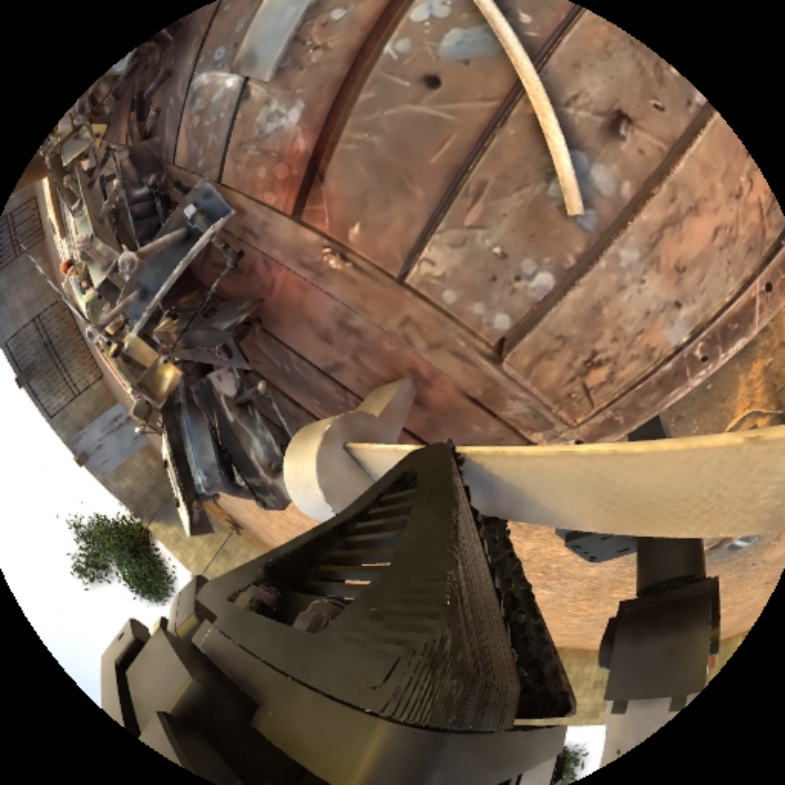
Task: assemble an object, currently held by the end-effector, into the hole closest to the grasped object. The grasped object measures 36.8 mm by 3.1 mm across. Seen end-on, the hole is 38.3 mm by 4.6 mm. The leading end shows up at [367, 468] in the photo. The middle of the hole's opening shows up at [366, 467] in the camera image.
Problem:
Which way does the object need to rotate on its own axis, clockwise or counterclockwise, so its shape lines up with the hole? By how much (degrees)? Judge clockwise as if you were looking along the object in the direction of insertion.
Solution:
counterclockwise, 5 degrees
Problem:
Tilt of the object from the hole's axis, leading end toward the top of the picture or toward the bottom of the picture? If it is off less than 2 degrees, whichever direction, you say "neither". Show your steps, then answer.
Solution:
Leading end at [367, 468]
50 mm back along its center line: [430, 479]
If it were straight, that would be at [446, 459]
The difference has a component of 17.1 px toward the bottom of the picture
At about 2.4 px/mm, that's 17.1 / 2.4 = 7.1 mm
Its rear end leans asin(7.1 / 50) = 8° that way, so its leading end points toward the top of the picture
Final answer: up
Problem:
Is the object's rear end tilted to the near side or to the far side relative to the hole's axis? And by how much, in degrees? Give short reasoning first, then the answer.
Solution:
Leading end at [367, 468]
50 mm back along its center line: [430, 479]
If it were straight, that would be at [446, 459]
The difference has a component of 15.2 px to the near side
At about 1.36 px/mm, that's 15.2 / 1.36 = 11.2 mm
Its rear end leans asin(11.2 / 50) = 13° that way, so its leading end points to the far side
Final answer: near side, 13 degrees
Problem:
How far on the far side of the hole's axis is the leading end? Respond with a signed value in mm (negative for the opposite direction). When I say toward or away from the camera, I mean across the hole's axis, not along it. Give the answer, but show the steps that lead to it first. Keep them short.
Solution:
Leading end at [367, 468], hole at [366, 467]
Gap along the axis ≈ 1.2 mm
Pushed straight in, it lands at [365, 468]
Its miss has a component of 0.6 px to the near side
Scale that way ≈ 1.38 px/mm
Offset = 0.6 / 1.38 = 0.4 mm
Final answer: -0.4
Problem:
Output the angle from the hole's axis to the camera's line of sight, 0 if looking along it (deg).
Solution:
42 degrees
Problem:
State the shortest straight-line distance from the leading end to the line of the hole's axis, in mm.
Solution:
0.7 mm
